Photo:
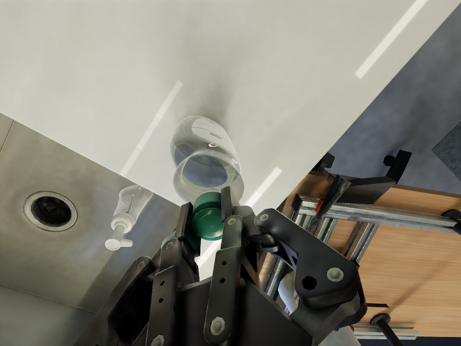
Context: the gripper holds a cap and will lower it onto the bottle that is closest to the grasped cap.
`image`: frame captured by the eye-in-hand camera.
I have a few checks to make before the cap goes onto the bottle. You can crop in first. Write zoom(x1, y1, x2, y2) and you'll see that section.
zoom(160, 140, 260, 240)
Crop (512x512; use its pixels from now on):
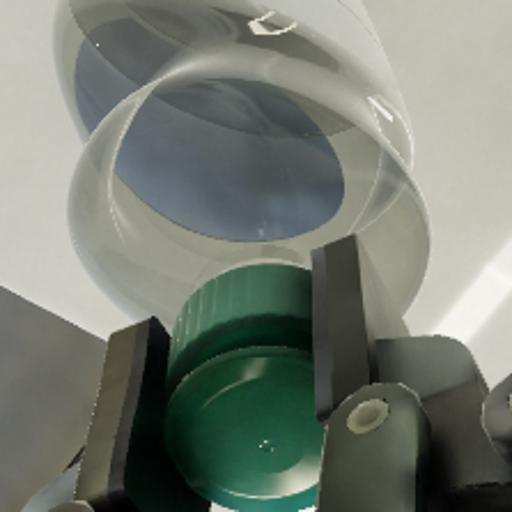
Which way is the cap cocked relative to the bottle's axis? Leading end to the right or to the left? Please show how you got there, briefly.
Leading end at [270, 346]
20 mm back along its center line: [268, 435]
If it were straight, that would be at [280, 427]
The difference has a component of 13.0 px to the left
At about 7.41 px/mm, that's 13.0 / 7.41 = 1.8 mm
Its tail end leans asin(1.8 / 20) = 5° that way, so its leading end points to the right
=> right
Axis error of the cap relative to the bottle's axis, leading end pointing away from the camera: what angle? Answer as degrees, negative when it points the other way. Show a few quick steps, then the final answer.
If it were straight, the cap would be seen about 33° from end-on
It's seen about 37° from end-on
Its tail end leans 37 - 33 = 4° further from the camera, so its leading end points nearer to the camera
=> -4
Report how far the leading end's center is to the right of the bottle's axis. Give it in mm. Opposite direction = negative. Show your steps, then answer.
Leading end at [270, 346], bottle at [262, 308]
Gap along the axis ≈ 14.3 mm
Pushed straight on, it lands at [265, 297]
Its miss has a component of 3.5 px to the right
Scale that way ≈ 6.24 px/mm
Offset = 3.5 / 6.24 = 0.6 mm
=> 0.6
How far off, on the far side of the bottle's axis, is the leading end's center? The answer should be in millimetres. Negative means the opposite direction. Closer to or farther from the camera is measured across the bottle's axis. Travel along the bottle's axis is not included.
-2.0
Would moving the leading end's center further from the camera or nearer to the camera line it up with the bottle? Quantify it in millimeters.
2.0 mm further
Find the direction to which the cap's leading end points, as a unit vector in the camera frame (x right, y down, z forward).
[-0.05, -0.47, 0.88]
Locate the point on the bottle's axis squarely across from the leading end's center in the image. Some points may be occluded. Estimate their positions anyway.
[268, 357]
